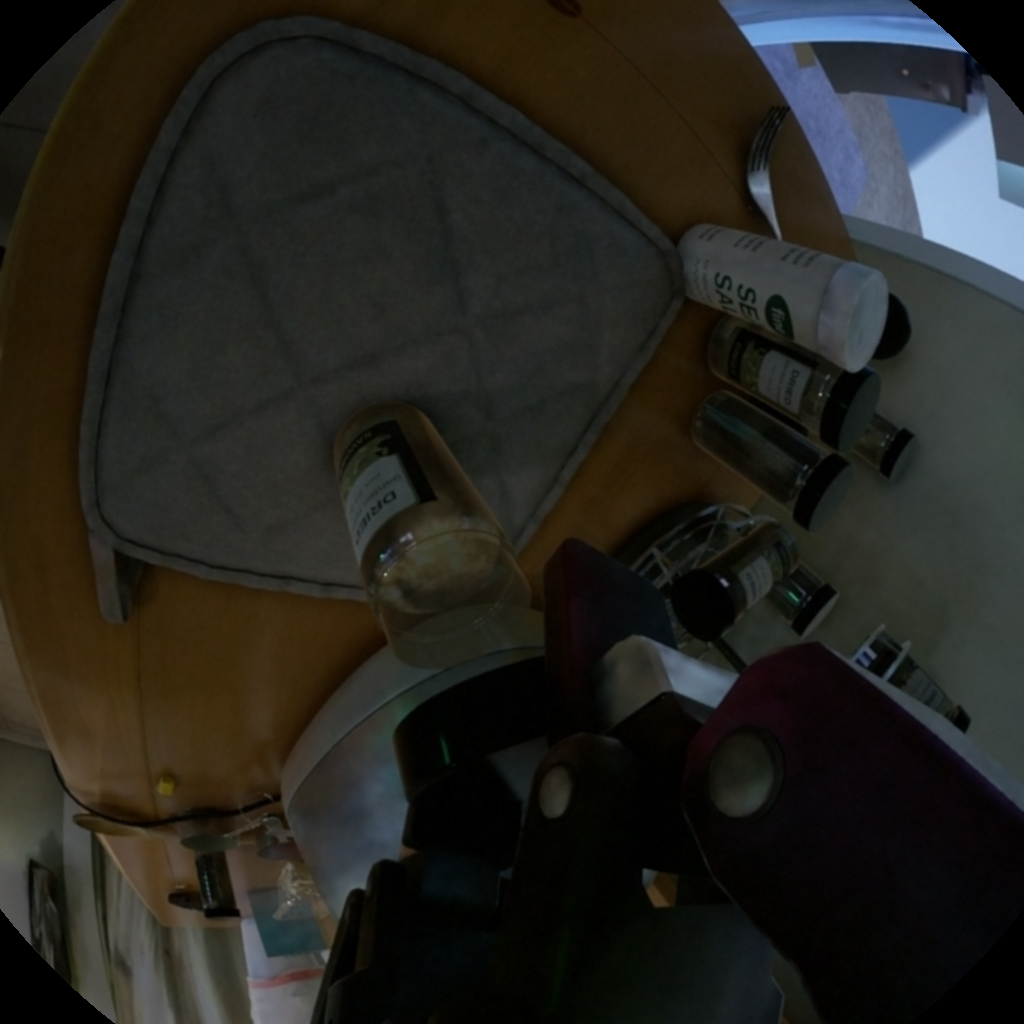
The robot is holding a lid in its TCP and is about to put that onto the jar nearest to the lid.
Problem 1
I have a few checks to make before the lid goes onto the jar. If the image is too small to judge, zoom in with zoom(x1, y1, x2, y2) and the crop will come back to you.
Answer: zoom(210, 360, 770, 920)
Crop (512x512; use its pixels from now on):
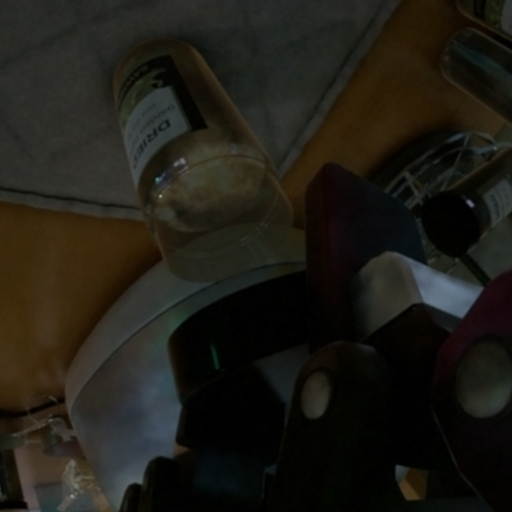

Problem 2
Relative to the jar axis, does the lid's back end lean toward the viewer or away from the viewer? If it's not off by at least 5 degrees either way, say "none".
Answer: none

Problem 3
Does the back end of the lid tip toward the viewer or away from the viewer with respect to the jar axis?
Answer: Away

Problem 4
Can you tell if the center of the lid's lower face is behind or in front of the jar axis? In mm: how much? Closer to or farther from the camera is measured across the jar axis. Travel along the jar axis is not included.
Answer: 10 mm in front

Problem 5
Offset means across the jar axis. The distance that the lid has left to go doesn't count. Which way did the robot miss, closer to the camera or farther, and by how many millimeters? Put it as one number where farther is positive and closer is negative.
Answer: -10 mm

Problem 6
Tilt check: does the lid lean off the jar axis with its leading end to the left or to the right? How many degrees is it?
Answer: 8 degrees right

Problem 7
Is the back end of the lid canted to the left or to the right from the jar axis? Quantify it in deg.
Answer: 8 degrees left
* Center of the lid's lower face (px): (280, 326)
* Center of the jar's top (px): (231, 240)
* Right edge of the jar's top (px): (293, 208)
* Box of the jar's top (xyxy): [163, 187, 293, 283]
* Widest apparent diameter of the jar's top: 140 px
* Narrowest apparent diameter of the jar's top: 83 px
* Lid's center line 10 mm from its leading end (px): (297, 373)
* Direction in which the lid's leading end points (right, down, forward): [-0.30, -0.65, 0.70]
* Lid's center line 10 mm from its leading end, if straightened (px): (304, 370)
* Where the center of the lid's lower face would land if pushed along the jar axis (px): (222, 215)
